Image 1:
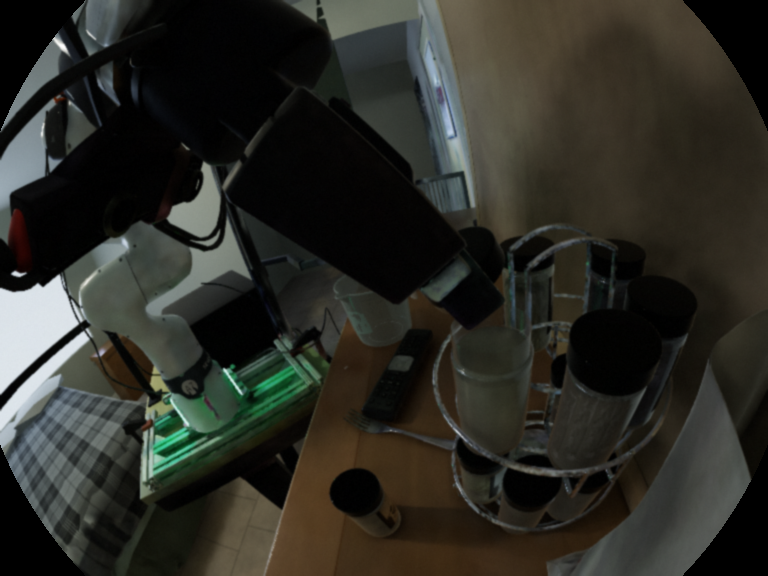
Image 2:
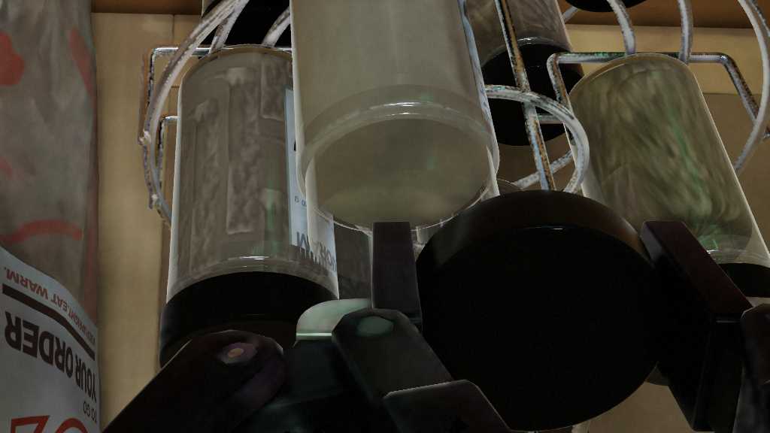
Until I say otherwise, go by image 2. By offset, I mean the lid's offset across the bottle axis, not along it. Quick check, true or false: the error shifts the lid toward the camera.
True
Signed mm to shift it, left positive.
21.0 mm
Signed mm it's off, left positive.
-21.0 mm
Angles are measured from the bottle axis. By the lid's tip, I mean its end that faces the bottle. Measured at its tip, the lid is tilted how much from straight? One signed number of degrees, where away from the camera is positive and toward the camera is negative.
+24°
